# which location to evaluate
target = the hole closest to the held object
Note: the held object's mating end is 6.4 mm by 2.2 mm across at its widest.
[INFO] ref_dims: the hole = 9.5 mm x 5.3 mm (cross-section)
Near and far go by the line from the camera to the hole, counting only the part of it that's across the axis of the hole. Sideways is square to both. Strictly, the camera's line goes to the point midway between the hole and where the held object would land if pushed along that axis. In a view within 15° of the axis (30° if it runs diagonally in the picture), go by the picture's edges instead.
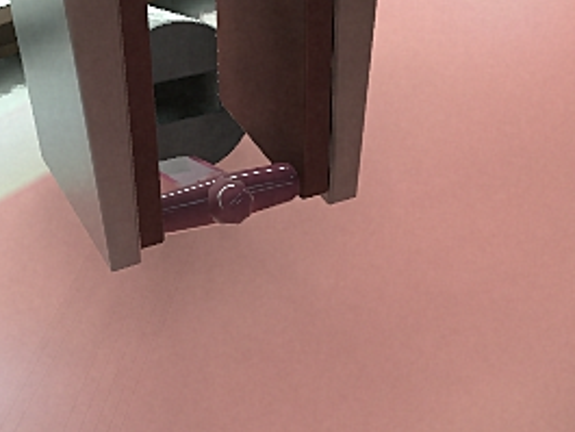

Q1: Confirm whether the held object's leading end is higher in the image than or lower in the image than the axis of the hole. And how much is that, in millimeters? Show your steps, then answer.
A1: Leading end at [168, 167], hole at [182, 98]
Gap along the axis ≈ 3.2 mm
Pushed straight in, it lands at [162, 163]
Its miss has a component of 65.9 px down in the image
Scale that way ≈ 7.72 px/mm
Offset = 65.9 / 7.72 = 8.5 mm
So: Lower, 8.5 mm
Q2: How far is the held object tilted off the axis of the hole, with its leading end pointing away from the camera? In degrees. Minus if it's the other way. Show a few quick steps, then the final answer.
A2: Leading end at [168, 167]
30 mm back along its center line: [234, 205]
If it were straight, that would be at [234, 216]
The difference has a component of 5.8 px toward the camera
At about 8.65 px/mm, that's 5.8 / 8.65 = 0.7 mm
Its back end leans asin(0.7 / 30) = 1° that way, so its leading end points away from the camera
So: 1
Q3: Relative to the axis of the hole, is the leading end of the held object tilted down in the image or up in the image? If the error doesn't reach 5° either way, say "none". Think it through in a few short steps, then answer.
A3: Leading end at [168, 167]
30 mm back along its center line: [234, 205]
If it were straight, that would be at [234, 216]
The difference has a component of 9.0 px up in the image
At about 9.27 px/mm, that's 9.0 / 9.27 = 1.0 mm
Its back end leans asin(1.0 / 30) = 2° that way, so its leading end points down in the image
So: none
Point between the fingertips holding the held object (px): [193, 168]
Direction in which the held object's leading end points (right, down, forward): [-0.22, -0.22, 0.95]
